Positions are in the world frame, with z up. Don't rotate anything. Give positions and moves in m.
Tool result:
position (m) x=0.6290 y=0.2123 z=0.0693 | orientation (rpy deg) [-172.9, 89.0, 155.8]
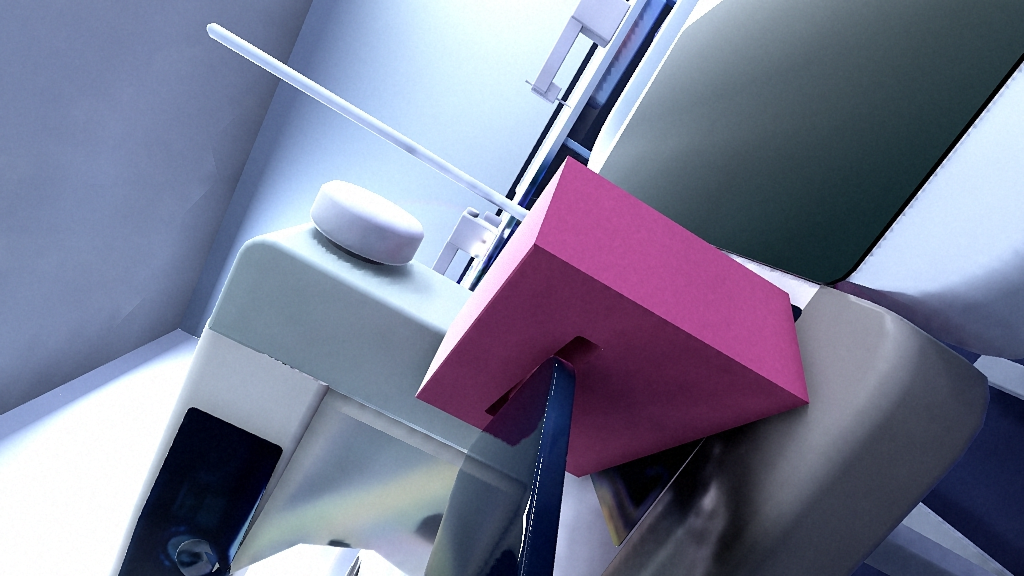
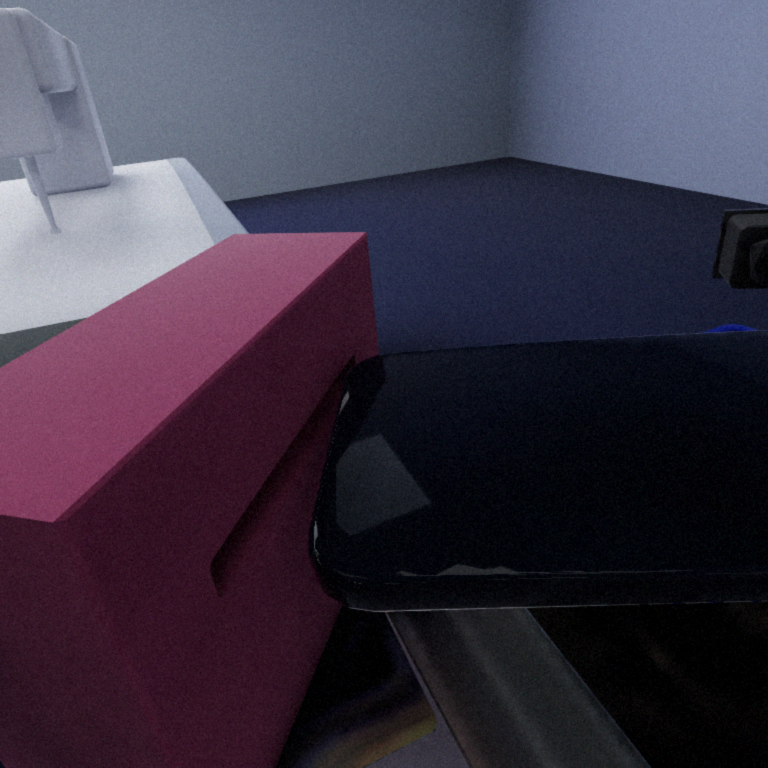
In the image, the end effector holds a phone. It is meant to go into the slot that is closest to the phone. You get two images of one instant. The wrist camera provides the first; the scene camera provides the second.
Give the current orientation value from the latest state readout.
[-172.9, 89.0, 155.8]

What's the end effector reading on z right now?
0.0693 m
